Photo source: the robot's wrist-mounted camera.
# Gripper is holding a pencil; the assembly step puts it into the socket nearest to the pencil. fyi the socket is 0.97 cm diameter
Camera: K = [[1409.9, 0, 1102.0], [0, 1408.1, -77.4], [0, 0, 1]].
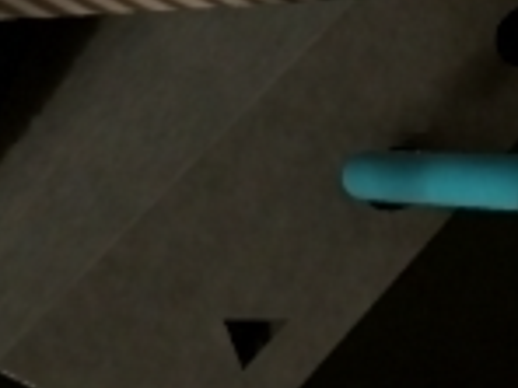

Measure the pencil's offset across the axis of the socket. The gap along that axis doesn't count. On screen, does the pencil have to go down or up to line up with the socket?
Down

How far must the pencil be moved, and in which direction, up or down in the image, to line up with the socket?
2.6 mm down

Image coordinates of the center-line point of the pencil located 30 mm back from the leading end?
x=484, y=180

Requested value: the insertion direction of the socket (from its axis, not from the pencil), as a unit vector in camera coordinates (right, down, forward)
[-0.70, -0.15, 0.70]

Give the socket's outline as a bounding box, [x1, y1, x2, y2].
[360, 146, 431, 211]

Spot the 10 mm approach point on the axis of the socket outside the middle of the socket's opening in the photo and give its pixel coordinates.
x=421, y=198

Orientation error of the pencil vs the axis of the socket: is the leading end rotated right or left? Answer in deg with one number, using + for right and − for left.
-12

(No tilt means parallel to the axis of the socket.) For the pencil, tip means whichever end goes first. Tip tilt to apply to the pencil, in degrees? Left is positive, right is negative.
-12°

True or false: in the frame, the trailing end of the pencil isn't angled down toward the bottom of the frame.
True

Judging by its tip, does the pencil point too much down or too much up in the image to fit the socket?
down

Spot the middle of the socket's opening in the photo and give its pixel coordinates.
x=396, y=178

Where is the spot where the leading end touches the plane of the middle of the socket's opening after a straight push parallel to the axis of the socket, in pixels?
x=358, y=170

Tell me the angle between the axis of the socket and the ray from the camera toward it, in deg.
26°

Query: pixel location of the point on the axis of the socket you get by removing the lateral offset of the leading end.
x=401, y=182

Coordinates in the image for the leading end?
x=363, y=174
